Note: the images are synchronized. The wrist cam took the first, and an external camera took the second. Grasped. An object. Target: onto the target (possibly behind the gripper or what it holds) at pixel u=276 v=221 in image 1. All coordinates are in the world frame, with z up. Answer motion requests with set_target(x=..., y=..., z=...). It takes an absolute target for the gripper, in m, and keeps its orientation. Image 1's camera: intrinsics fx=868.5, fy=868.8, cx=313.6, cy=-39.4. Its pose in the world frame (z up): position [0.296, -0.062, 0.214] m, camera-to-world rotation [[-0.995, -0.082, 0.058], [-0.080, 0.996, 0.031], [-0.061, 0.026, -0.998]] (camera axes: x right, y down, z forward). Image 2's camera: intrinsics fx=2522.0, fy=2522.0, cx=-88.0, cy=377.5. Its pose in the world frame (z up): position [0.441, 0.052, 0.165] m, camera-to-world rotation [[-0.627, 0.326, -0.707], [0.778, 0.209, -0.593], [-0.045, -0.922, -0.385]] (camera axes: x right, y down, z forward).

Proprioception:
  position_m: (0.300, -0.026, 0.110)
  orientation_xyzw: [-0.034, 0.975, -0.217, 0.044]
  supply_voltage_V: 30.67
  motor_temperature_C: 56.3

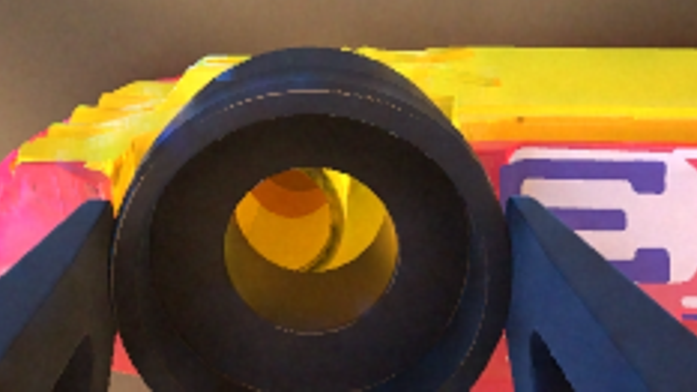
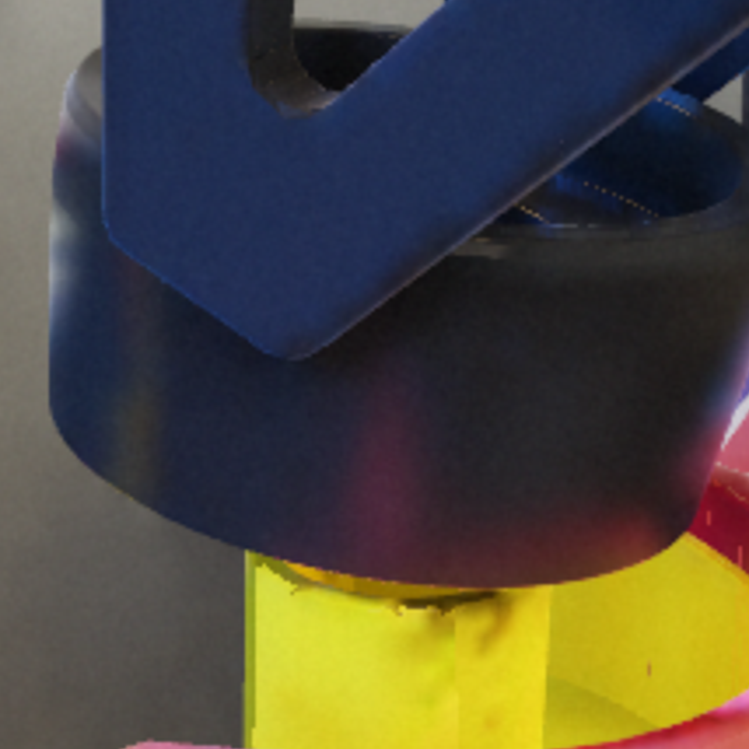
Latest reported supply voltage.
30.67 V
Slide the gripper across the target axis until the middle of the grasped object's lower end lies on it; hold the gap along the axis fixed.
set_target(x=0.305, y=-0.021, z=0.110)
